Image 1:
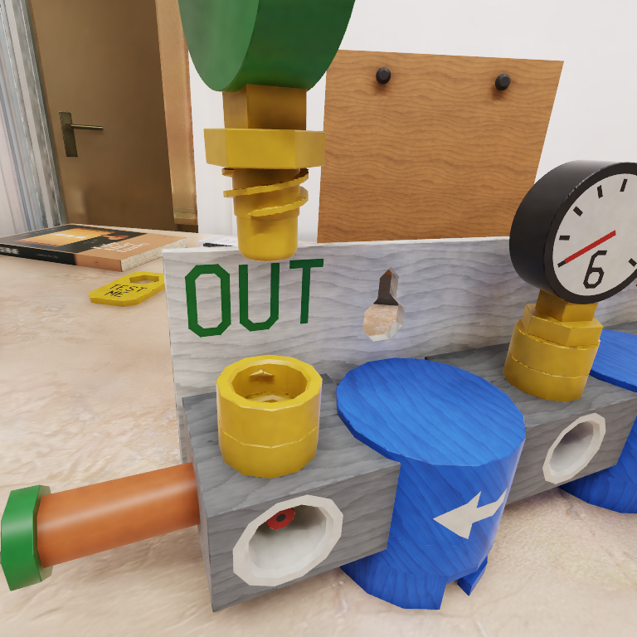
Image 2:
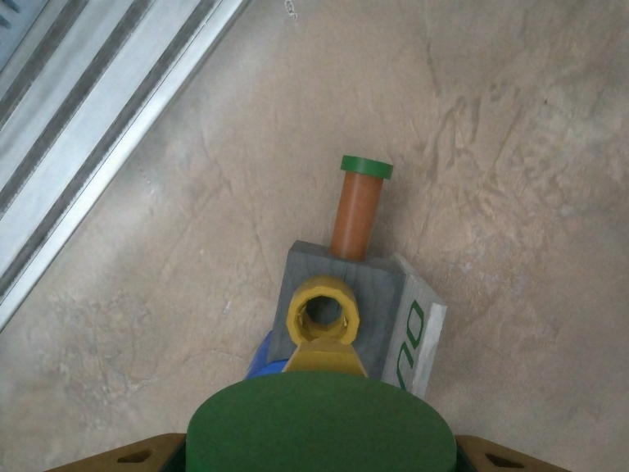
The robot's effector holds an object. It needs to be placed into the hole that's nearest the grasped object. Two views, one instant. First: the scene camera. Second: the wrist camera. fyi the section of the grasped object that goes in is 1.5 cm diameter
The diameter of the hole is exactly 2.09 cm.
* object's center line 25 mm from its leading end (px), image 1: [265, 148]
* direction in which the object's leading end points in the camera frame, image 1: [-0.02, 0.91, 0.41]
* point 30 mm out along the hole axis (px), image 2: [319, 350]
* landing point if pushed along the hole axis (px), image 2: [328, 322]
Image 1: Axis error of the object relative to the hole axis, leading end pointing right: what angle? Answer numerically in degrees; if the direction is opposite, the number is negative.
2
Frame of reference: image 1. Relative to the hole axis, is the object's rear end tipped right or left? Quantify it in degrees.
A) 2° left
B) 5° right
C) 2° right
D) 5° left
A
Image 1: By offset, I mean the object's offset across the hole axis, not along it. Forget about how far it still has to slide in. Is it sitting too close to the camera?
No
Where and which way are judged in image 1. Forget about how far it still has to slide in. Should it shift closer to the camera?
Yes
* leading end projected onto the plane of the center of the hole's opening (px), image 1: [267, 375]
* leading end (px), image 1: [268, 254]
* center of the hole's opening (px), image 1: [270, 379]
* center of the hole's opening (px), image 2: [322, 321]
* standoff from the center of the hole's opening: 35.4 mm
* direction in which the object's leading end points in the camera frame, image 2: [0.05, -0.08, 1.00]
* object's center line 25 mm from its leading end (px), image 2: [323, 390]
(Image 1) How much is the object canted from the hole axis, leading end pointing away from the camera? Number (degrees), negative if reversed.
1
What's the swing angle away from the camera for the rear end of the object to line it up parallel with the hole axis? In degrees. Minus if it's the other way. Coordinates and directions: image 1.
1
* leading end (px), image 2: [326, 357]
